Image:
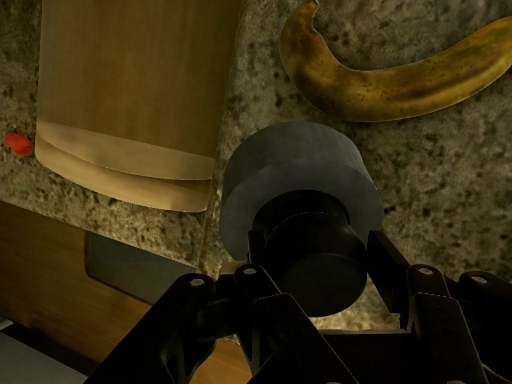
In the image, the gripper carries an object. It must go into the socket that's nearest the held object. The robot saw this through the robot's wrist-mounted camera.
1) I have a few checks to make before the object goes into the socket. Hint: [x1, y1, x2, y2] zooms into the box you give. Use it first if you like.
[210, 140, 390, 320]
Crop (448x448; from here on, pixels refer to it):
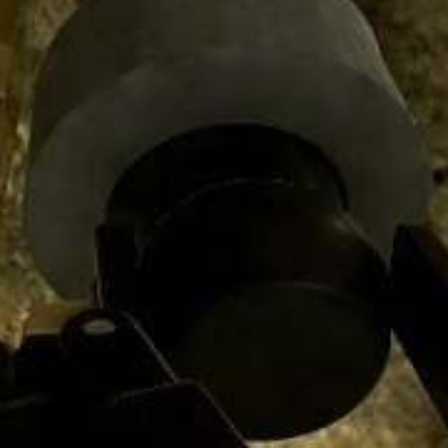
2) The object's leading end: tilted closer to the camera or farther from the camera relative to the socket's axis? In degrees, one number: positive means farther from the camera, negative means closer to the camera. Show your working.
If it were straight, the object would be seen about 45° from end-on
It's seen about 38° from end-on
Its back end leans 45 - 38 = 7° closer to the camera, so its leading end points farther from the camera
Final answer: 7
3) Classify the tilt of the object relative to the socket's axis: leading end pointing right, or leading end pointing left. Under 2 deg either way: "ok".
ok
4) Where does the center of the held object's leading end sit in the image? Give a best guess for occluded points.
(238,229)
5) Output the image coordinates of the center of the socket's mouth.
(225,221)
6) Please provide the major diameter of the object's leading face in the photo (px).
208 px
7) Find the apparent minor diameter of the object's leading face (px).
164 px
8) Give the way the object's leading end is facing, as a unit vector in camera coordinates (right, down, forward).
[-0.02, -0.50, 0.86]
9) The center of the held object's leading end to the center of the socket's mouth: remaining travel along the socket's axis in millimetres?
3.6 mm
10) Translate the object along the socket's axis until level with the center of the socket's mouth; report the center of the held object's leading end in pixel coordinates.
(236,218)
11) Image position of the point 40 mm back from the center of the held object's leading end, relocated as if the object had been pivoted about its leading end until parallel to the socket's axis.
(267,374)
